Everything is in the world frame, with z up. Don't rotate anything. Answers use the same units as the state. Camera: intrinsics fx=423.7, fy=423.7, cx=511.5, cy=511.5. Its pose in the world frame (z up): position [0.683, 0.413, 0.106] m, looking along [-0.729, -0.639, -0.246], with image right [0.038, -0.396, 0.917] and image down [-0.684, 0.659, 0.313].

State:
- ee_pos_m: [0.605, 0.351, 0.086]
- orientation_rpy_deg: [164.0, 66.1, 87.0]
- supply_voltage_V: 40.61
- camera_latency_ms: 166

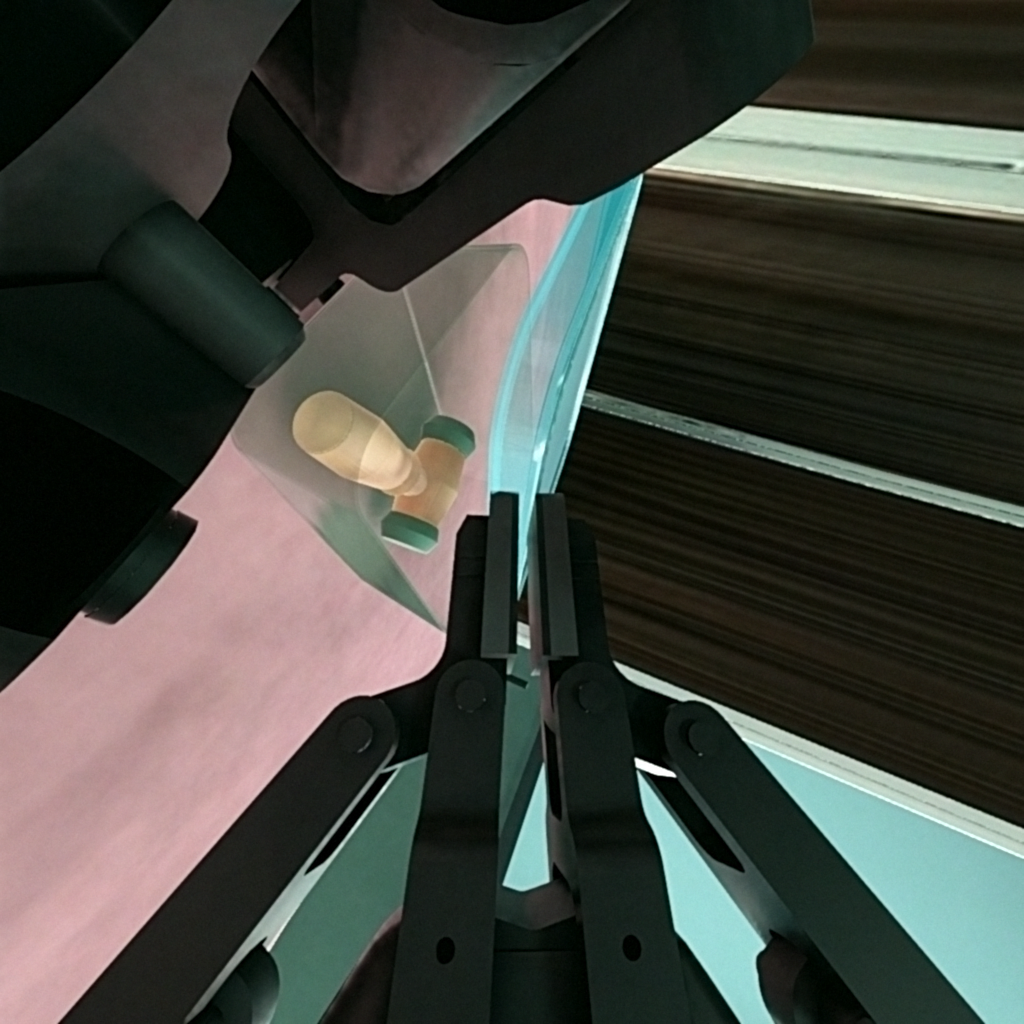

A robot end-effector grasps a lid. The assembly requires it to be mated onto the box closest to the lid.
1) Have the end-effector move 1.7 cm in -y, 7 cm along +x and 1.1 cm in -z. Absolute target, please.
[0.675, 0.334, 0.075]

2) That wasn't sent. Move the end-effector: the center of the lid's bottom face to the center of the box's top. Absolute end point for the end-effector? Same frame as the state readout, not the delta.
[0.586, 0.365, 0.068]
